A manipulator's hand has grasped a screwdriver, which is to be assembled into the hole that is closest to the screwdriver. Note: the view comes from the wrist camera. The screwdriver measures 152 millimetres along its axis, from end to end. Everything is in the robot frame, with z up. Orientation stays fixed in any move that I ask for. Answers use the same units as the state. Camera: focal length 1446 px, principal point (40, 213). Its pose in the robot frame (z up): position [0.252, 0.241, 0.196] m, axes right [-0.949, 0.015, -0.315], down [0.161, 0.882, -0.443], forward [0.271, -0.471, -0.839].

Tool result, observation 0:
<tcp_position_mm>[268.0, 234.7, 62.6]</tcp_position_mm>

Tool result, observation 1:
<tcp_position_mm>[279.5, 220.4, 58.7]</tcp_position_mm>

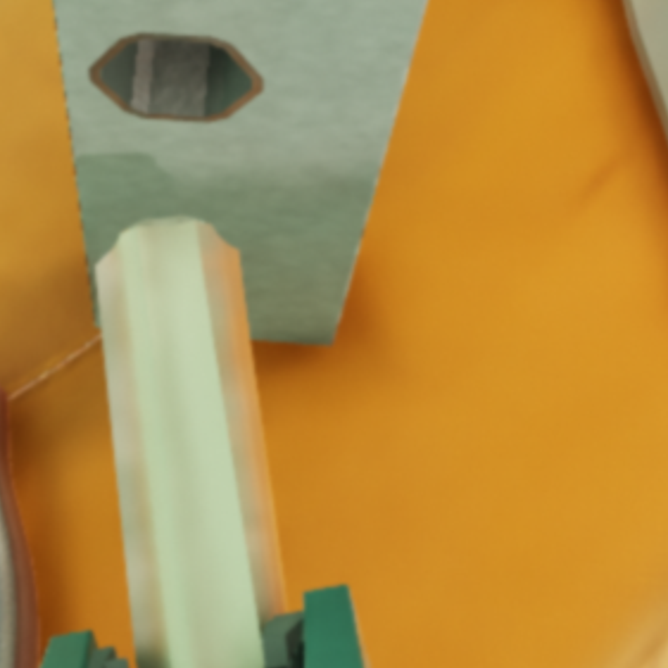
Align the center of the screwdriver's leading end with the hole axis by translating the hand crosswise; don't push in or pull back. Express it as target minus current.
[-0.1, 0.0, 1.7]
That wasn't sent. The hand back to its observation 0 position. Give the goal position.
[268.0, 234.7, 62.6]
